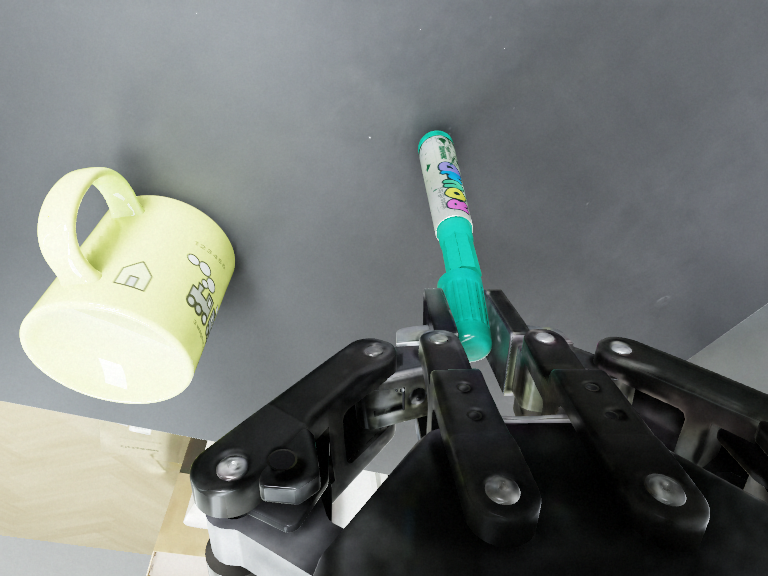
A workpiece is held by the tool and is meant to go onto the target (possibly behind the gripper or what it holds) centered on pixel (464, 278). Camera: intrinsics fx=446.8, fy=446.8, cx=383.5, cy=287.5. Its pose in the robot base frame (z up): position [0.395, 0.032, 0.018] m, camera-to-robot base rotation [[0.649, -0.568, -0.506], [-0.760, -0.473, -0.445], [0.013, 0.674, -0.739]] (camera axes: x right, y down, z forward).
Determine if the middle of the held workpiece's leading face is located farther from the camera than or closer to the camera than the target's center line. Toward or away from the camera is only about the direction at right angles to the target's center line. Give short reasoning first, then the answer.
Leading end at (459, 284), target at (464, 278)
Gap along the axis ≈ 1.2 mm
Pushed straight on, it lands at (458, 282)
Its miss has a component of 2.8 px farther from the camera
Scale that way ≈ 1.91 px/mm
Offset = 2.8 / 1.91 = 1.5 mm
Final answer: farther

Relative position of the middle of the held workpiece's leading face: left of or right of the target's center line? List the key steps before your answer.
Leading end at (459, 284), target at (464, 278)
Gap along the axis ≈ 1.2 mm
Pushed straight on, it lands at (458, 282)
Its miss has a component of 6.9 px left
Scale that way ≈ 2.63 px/mm
Offset = 6.9 / 2.63 = 2.6 mm
Final answer: left

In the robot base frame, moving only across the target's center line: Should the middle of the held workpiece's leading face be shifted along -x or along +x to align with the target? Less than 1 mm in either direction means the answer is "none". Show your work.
Move right ≈ 2.6 mm, along [0.83, -0.56, 0.00]
Move farther from the camera ≈ -1.5 mm, along [-0.56, -0.83, 0.00]
x: 2.6 × 0.83 + -1.5 × -0.56 = 3.0 mm
Final answer: +x

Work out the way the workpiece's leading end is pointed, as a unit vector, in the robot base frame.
[0.03, -0.01, -1.00]

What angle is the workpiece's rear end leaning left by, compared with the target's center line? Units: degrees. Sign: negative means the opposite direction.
1

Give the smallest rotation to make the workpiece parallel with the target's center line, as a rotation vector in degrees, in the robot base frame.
[0, 1, 0]
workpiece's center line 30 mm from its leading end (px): (469, 345)
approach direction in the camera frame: [-0.01, -0.67, 0.74]
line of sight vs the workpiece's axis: 44 deg
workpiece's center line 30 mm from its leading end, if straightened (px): (471, 344)
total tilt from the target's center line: 2 deg
